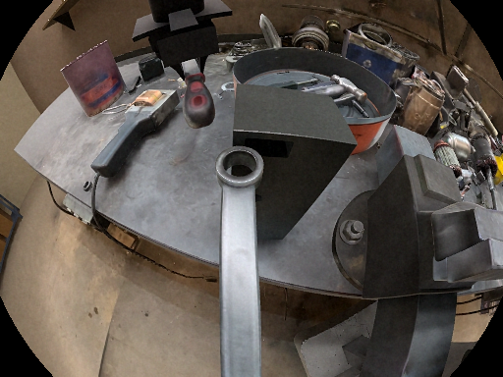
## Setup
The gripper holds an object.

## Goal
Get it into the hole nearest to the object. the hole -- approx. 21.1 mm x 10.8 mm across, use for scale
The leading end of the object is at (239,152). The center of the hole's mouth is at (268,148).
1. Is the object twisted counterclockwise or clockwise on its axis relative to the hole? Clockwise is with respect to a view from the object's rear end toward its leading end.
Counterclockwise
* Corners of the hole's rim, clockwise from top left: (245,138), (294,141), (287,158), (243,155)
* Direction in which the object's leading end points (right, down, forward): [-0.02, -0.84, 0.54]
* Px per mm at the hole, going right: 2.3
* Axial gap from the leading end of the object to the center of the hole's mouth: 1.1 mm
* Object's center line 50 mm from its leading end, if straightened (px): (239,272)
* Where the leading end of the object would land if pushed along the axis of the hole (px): (239,150)
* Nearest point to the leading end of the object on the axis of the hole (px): (268,150)
